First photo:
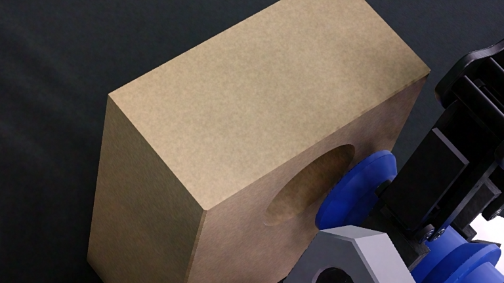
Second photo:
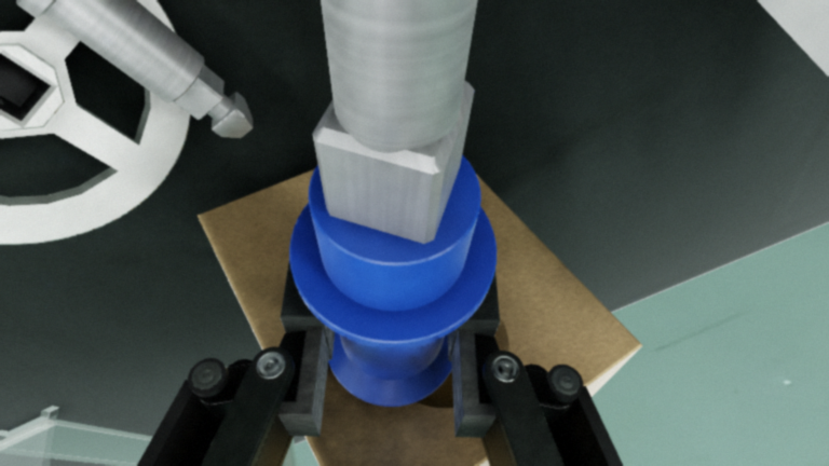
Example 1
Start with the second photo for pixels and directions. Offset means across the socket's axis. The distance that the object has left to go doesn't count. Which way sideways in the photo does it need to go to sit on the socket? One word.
right

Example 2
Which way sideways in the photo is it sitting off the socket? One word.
left

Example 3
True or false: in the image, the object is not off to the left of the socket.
False

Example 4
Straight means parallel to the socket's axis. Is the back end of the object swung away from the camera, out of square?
No

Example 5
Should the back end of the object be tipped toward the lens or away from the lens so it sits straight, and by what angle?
Away from the lens, 5°

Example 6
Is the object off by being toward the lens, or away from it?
Toward the lens, 4.9 mm.

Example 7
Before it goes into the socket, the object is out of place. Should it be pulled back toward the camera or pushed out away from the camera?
Pushed out
